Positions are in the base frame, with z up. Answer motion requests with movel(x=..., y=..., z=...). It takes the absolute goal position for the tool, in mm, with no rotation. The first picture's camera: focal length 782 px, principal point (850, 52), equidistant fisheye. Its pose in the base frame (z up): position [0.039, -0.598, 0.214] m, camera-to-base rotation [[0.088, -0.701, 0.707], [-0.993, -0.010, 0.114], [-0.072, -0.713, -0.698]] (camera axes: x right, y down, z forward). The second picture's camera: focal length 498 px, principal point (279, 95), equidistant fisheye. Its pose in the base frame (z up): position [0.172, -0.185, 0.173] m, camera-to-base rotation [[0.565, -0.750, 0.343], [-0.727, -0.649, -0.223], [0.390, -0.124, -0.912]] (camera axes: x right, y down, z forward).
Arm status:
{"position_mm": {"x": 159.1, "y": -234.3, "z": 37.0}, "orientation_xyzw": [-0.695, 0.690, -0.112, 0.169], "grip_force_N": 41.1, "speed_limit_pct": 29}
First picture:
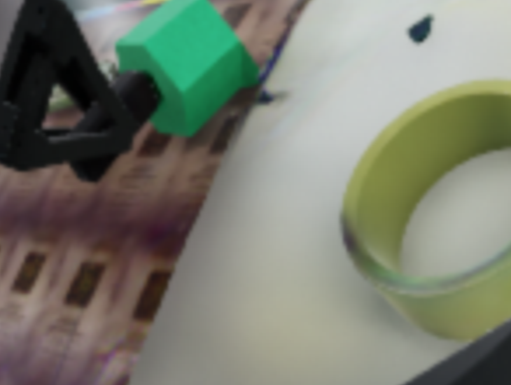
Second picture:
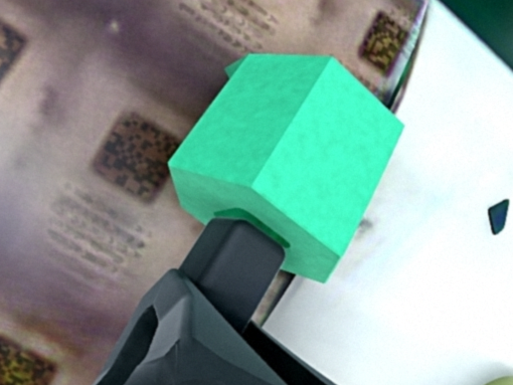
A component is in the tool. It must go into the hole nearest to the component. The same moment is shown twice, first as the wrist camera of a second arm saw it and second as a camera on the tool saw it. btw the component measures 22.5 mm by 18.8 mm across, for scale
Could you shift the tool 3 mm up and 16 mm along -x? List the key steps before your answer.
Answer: Now at {"x": 159.1, "y": -234.3, "z": 37.0}
Move by {"x": -16.0, "y": 0.0, "z": 3.0}
x: 159.1 - 16.0 = 143.1
y: -234.3 + 0.0 = -234.3
z: 37.0 + 3.0 = 40.0
So: movel(x=143.1, y=-234.3, z=40.0)
